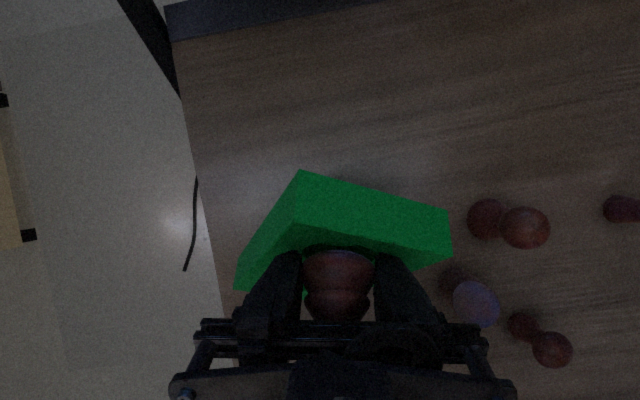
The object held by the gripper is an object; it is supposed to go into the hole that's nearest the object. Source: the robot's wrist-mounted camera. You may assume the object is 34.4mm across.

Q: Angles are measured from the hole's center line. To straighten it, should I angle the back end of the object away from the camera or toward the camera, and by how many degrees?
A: Away from the camera, 6 degrees
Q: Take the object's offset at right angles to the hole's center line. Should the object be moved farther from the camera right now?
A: Yes
